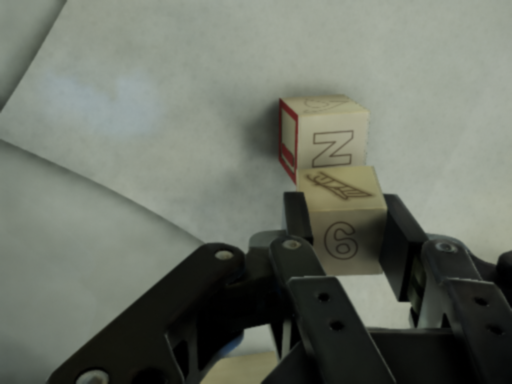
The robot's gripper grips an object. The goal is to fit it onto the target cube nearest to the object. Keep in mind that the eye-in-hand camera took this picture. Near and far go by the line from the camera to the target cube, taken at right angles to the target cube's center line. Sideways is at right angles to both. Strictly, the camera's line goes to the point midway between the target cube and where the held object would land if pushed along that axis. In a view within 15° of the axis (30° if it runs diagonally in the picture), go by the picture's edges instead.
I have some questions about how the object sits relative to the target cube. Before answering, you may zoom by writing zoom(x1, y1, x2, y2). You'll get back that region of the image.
zoom(140, 60, 420, 340)
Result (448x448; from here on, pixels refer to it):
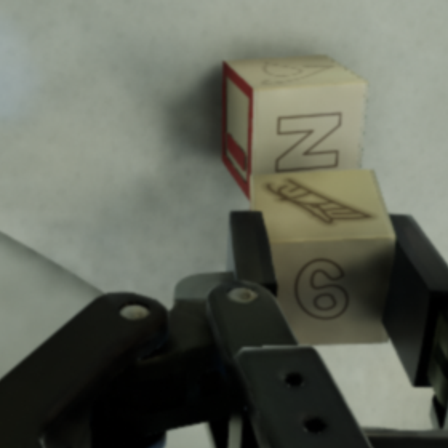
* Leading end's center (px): (310, 222)
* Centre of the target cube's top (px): (308, 142)
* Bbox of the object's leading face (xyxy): [249, 167, 372, 271]
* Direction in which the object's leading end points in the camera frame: [0.05, -0.53, 0.85]
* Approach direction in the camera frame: [-0.20, -0.42, 0.89]
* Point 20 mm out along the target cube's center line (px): (339, 172)
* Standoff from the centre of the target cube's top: 7.5 mm
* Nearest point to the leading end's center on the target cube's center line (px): (319, 153)
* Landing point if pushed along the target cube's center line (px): (300, 209)
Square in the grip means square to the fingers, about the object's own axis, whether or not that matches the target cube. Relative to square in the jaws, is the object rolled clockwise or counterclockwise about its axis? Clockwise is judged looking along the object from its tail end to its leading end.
Counterclockwise
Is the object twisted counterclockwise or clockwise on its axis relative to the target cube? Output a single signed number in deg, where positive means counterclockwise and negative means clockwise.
5
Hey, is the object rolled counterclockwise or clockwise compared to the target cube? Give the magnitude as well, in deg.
5° counterclockwise
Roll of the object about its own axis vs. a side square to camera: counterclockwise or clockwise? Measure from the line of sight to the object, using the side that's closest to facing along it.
Clockwise
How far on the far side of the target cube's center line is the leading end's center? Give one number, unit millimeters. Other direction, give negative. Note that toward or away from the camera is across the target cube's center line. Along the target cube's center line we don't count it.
13.3
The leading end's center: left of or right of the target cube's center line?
Left
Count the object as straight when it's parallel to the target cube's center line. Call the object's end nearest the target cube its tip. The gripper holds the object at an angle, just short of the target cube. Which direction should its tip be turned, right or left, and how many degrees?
Left, 15 degrees
